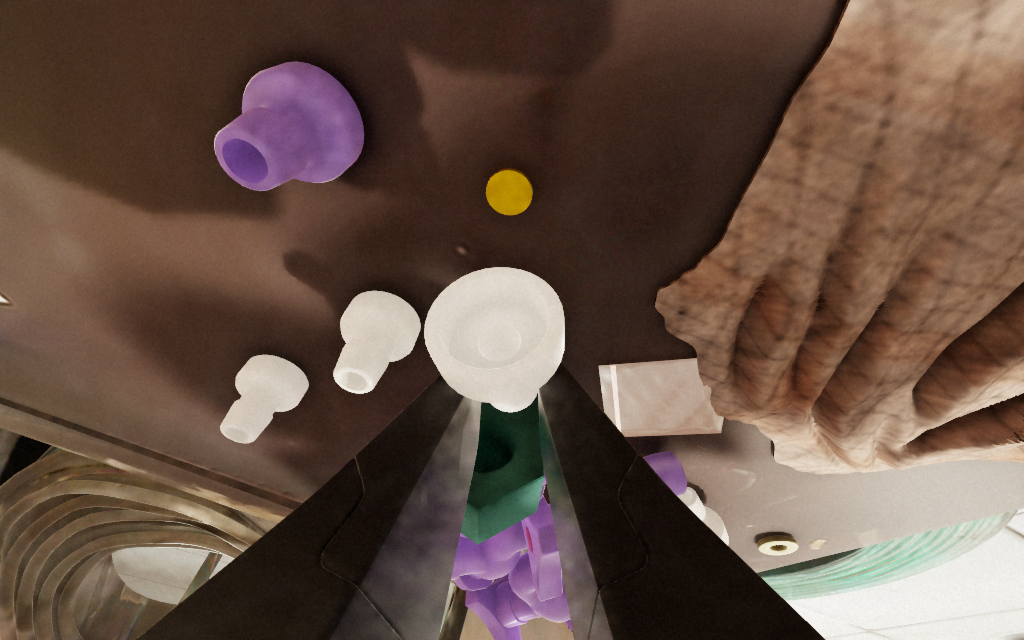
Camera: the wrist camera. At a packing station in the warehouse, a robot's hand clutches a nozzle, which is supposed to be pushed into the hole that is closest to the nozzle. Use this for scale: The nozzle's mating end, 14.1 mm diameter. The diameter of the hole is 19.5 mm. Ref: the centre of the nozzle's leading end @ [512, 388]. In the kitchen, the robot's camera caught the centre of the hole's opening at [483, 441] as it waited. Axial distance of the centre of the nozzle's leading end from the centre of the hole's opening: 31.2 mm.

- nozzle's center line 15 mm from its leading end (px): [503, 355]
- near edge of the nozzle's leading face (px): [512, 413]
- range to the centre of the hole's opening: 12.3 cm
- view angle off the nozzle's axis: 26°
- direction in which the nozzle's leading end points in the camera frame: [0.12, 0.57, 0.81]
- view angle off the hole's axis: 32°
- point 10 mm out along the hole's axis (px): [483, 420]
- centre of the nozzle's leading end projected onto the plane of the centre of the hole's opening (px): [505, 459]

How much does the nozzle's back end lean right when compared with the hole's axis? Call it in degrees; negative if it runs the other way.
-10

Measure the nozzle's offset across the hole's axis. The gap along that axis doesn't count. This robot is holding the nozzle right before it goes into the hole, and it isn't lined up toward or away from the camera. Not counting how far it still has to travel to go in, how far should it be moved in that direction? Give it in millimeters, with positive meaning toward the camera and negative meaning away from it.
-5.6 mm

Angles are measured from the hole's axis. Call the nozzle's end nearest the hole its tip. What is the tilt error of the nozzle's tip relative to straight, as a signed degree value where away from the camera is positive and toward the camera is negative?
+14°

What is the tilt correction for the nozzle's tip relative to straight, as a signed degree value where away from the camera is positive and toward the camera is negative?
-14°
